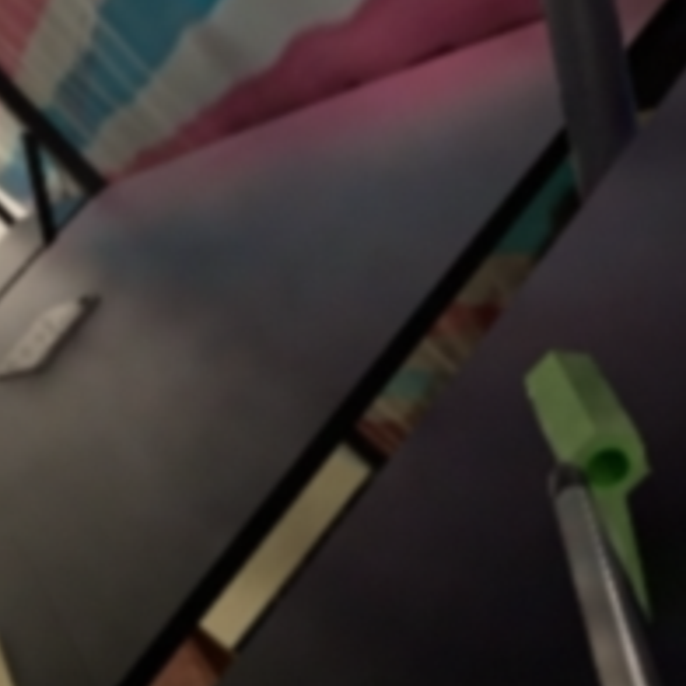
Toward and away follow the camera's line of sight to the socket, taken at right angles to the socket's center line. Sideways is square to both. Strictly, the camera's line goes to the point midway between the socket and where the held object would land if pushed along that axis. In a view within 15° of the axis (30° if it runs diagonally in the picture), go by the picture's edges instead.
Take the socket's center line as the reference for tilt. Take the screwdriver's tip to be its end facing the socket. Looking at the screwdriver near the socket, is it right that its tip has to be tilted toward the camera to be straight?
Yes
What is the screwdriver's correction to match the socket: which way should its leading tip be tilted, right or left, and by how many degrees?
Left, 3 degrees
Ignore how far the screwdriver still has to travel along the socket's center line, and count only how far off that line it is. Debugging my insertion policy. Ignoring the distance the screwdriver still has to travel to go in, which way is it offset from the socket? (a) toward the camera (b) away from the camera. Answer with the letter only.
a
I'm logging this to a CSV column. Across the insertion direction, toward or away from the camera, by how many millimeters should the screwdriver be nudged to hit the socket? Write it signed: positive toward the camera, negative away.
-5.8
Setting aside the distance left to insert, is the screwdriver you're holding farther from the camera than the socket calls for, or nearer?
Nearer
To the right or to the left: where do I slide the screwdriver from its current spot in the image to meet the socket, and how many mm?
To the right, 6.0 mm
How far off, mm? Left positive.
6.0 mm
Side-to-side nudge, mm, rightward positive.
6.0 mm
